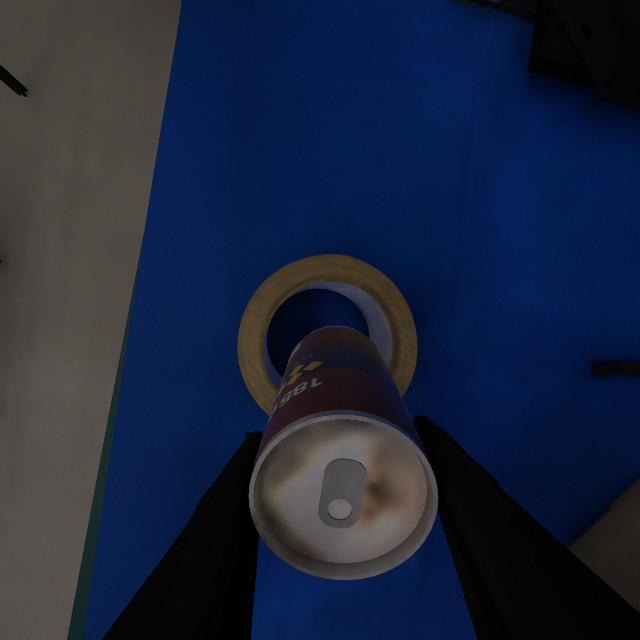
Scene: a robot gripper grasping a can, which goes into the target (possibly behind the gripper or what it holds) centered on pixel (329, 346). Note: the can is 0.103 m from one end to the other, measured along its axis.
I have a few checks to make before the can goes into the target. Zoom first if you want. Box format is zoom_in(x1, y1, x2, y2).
zoom_in(130, 200, 500, 570)
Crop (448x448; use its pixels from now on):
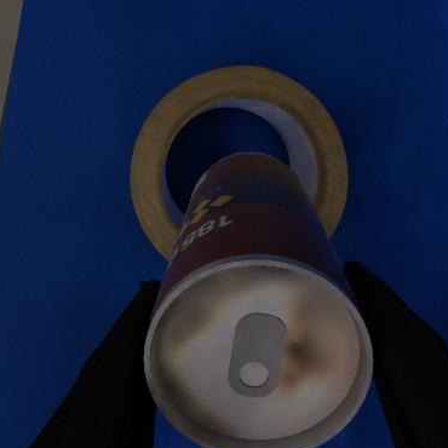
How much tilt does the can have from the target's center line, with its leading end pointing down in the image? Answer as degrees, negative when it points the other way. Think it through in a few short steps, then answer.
Leading end at (249, 206)
50 mm back along its center line: (252, 257)
If it were straight, that would be at (274, 228)
The difference has a component of 29.1 px down in the image
At about 2.95 px/mm, that's 29.1 / 2.95 = 9.9 mm
Its tail end leans asin(9.9 / 50) = 11° that way, so its leading end points up in the image
=> -11
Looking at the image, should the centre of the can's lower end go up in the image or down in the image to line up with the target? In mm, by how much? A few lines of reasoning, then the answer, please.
Leading end at (249, 206), target at (241, 176)
Gap along the axis ≈ 16.4 mm
Pushed straight in, it lands at (244, 201)
Its miss has a component of 24.5 px down in the image
Scale that way ≈ 2.06 px/mm
Offset = 24.5 / 2.06 = 11.9 mm
=> Up, 11.9 mm
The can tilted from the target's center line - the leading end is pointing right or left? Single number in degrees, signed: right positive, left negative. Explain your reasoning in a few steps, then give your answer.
Leading end at (249, 206)
50 mm back along its center line: (252, 257)
If it were straight, that would be at (274, 228)
The difference has a component of 20.9 px left
At about 2.91 px/mm, that's 20.9 / 2.91 = 7.2 mm
Its tail end leans asin(7.2 / 50) = 8° that way, so its leading end points right
=> 8
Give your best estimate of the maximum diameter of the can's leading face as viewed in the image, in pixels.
112 px
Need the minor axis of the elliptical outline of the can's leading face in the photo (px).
105 px
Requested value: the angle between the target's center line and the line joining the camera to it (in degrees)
10°
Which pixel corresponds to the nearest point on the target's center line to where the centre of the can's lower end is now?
(246, 179)
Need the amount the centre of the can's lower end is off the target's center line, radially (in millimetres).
12.0 mm
